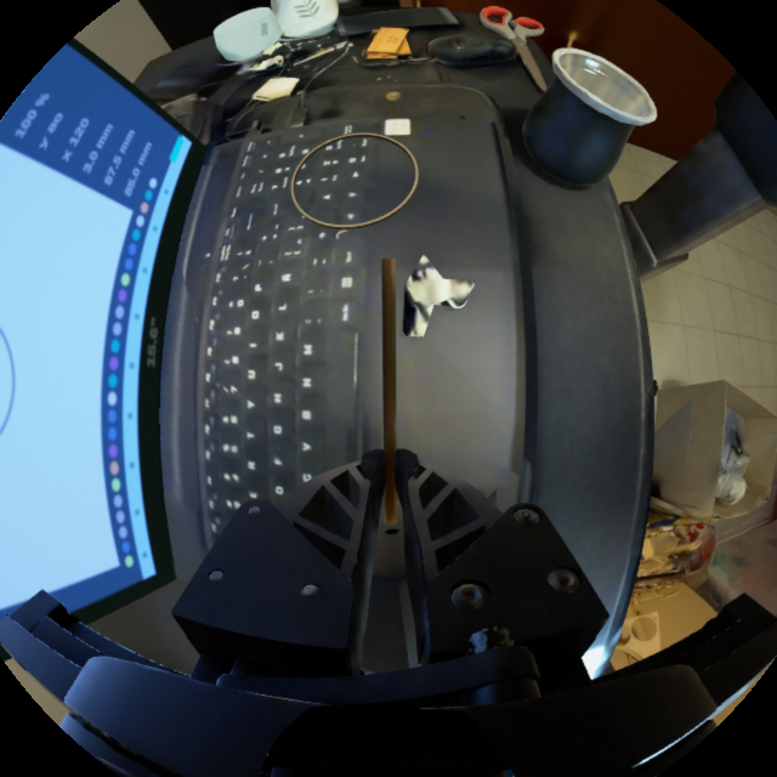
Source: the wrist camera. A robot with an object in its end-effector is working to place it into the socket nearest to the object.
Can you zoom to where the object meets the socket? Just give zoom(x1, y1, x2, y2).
zoom(320, 450, 450, 580)
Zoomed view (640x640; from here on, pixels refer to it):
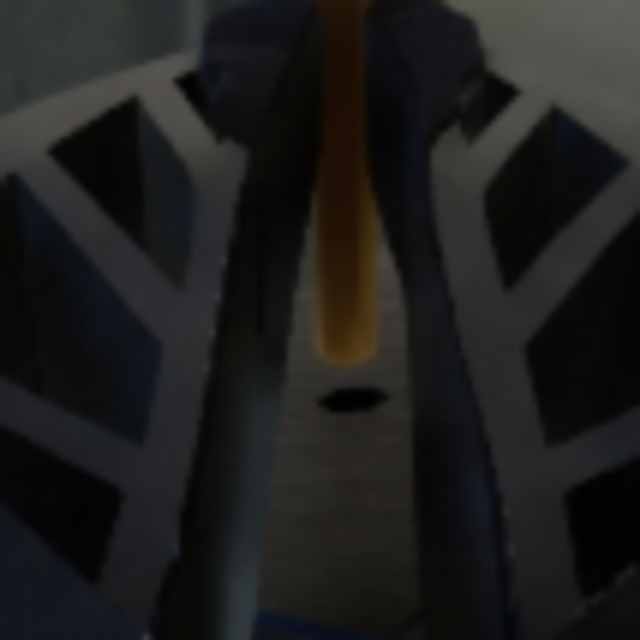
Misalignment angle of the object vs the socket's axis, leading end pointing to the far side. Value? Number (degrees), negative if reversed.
+11
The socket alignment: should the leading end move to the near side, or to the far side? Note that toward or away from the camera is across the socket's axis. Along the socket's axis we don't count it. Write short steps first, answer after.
Leading end at (346, 351), socket at (353, 399)
Gap along the axis ≈ 3.5 mm
Pushed straight in, it lands at (350, 390)
Its miss has a component of 9.5 px to the far side
Scale that way ≈ 4.65 px/mm
Offset = 9.5 / 4.65 = 2.0 mm
So: Near side
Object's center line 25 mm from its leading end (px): (343, 65)
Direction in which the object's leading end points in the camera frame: [0.01, 0.99, 0.14]
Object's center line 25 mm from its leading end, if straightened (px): (309, 51)
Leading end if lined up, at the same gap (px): (348, 360)
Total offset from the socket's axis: 2.0 mm
